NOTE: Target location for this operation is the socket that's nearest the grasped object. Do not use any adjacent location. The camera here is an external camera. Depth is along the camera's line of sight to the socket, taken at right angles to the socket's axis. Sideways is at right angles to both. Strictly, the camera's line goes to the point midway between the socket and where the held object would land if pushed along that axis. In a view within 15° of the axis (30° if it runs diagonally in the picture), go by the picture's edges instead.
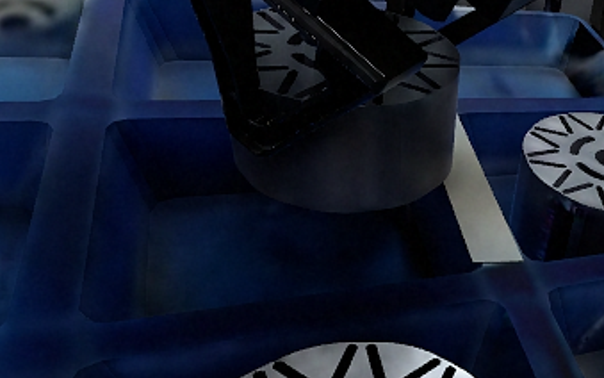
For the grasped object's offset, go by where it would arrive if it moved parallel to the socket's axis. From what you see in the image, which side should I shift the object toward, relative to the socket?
The left
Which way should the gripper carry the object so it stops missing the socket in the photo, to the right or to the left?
It should carry it to the left.
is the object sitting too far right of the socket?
yes
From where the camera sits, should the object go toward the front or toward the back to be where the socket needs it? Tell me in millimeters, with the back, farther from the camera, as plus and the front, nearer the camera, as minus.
-19.6 mm
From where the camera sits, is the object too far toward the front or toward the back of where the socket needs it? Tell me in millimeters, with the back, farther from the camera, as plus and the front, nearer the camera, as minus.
+19.6 mm
